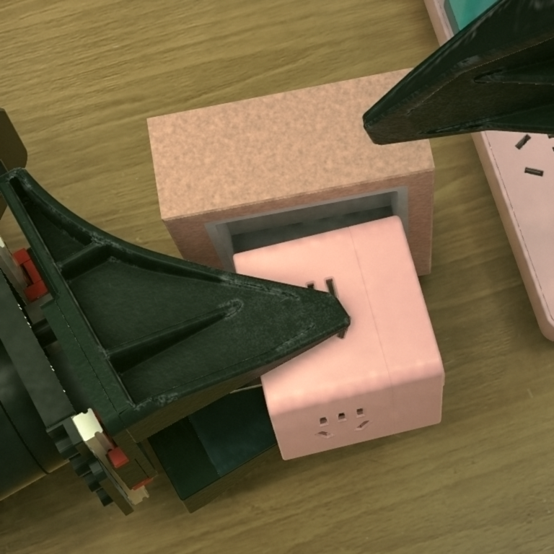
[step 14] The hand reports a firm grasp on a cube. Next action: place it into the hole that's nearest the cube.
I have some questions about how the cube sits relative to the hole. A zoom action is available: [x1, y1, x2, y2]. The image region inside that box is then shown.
[190, 150, 520, 480]
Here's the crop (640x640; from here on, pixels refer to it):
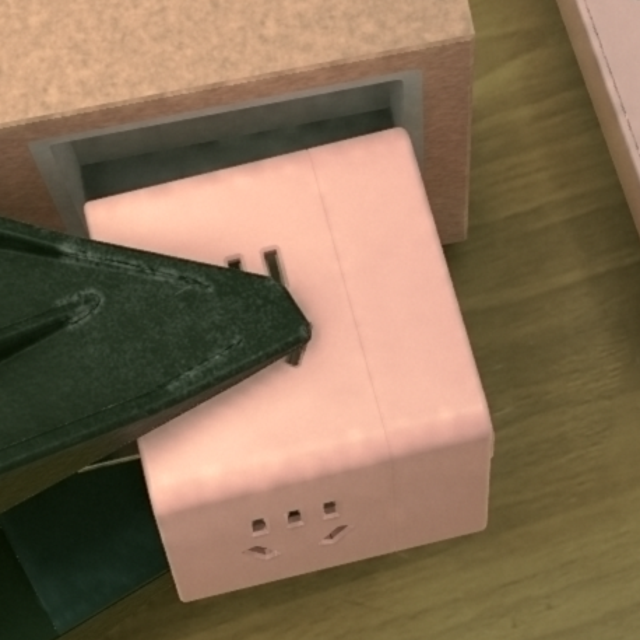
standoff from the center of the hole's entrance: 11.3 mm
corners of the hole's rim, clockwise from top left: x=48, y=145, x=403, y=78, x=406, y=188, x=93, y=247
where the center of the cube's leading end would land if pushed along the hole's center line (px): x=242, y=167
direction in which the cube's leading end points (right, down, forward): [-0.22, -0.88, 0.42]

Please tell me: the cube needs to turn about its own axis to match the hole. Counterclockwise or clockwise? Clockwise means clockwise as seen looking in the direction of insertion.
counterclockwise

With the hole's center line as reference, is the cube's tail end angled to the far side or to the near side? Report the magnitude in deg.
near side, 8°

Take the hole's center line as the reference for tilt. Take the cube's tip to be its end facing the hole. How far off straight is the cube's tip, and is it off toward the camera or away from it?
8°, away from the camera

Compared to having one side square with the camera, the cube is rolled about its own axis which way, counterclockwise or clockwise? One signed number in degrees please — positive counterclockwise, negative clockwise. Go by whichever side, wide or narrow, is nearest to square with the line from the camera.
-2

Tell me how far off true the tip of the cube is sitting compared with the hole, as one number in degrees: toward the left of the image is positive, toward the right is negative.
4°

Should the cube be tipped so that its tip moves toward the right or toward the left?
Its tip should move toward the right.
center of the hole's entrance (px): x=238, y=168
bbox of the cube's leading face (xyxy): [80, 119, 407, 319]
